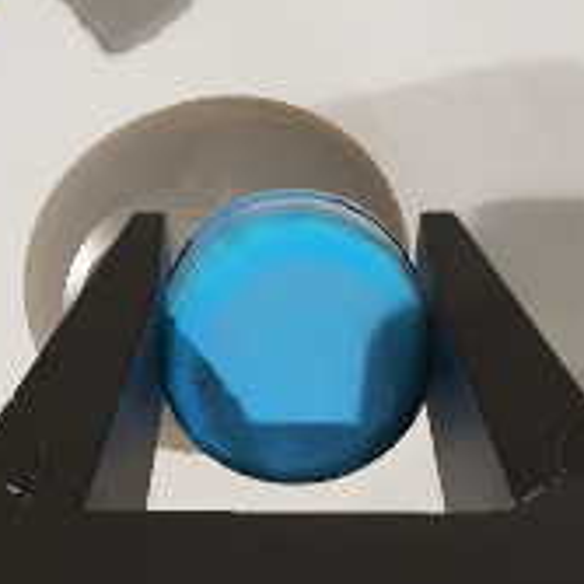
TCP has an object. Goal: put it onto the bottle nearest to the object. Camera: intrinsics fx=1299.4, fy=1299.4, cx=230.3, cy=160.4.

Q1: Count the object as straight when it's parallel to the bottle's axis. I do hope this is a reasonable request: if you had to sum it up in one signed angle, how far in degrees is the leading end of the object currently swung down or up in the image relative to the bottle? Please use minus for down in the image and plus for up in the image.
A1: +3.0°

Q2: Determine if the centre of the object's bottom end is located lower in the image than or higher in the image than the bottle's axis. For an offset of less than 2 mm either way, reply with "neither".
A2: neither

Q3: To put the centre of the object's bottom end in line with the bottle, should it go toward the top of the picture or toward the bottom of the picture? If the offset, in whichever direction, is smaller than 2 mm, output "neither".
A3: neither

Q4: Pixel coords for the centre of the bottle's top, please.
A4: (177, 322)

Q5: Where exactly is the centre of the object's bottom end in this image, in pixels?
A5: (293, 318)

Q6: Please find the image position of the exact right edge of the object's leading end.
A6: (424, 318)

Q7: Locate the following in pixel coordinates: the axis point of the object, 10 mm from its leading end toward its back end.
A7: (295, 340)

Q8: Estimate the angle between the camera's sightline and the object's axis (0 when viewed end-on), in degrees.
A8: 14.4

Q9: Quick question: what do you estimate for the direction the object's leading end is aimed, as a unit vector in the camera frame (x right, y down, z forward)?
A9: [0.02, -0.13, 0.99]

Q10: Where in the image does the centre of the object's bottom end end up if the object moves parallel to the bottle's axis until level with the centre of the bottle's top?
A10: (292, 311)

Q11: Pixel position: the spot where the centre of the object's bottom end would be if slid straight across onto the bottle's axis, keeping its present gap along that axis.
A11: (174, 329)
